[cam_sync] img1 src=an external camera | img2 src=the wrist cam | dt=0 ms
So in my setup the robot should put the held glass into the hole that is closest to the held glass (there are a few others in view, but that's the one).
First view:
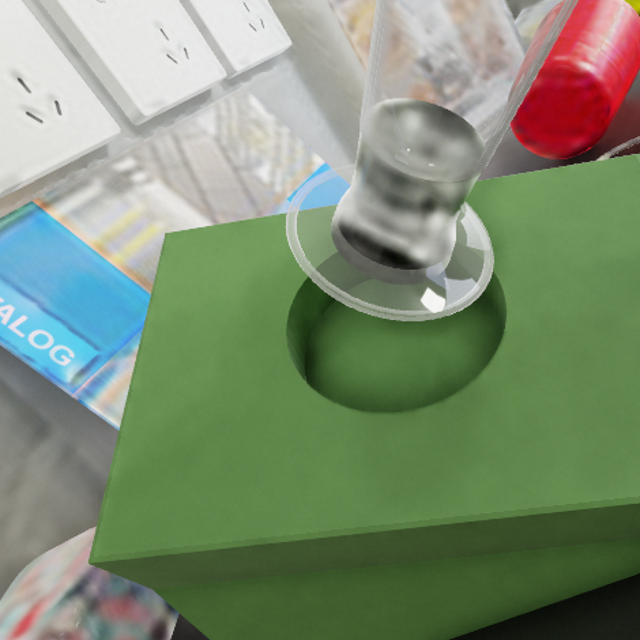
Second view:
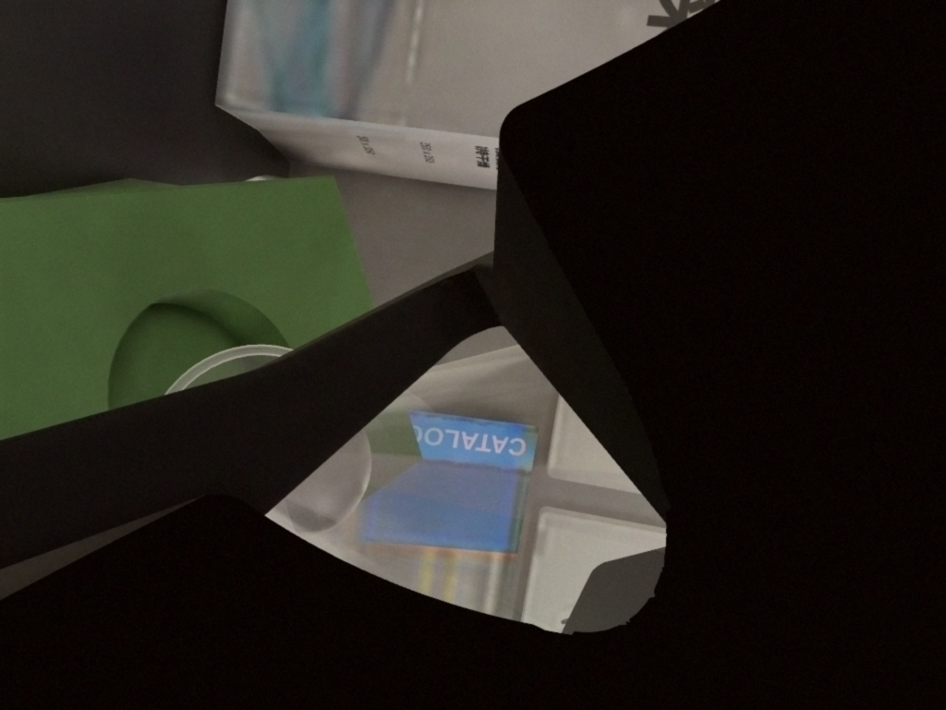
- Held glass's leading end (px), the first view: (392, 237)
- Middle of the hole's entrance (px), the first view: (393, 312)
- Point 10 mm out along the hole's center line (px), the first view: (386, 284)
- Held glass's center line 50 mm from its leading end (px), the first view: (467, 12)
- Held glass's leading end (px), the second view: (262, 456)
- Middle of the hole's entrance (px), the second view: (219, 399)
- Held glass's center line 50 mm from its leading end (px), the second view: (369, 476)
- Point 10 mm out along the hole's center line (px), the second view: (249, 392)
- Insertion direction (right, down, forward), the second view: [-0.83, 0.17, 0.54]
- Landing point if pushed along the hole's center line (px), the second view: (232, 460)
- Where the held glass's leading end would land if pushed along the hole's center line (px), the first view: (398, 266)
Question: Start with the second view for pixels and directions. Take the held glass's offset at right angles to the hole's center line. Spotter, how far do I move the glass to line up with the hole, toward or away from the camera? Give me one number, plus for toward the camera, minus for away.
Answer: +0.7 mm
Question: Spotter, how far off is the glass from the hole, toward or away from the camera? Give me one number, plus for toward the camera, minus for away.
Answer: -0.7 mm
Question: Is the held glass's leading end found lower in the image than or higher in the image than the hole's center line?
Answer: Lower
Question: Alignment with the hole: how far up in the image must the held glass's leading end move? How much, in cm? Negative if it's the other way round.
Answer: 1.37
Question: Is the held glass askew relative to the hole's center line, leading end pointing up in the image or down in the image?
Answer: Up
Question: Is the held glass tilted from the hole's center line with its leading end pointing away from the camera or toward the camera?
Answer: Away
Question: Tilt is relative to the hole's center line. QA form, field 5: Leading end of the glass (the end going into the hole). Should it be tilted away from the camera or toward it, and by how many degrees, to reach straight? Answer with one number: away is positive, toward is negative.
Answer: -22°
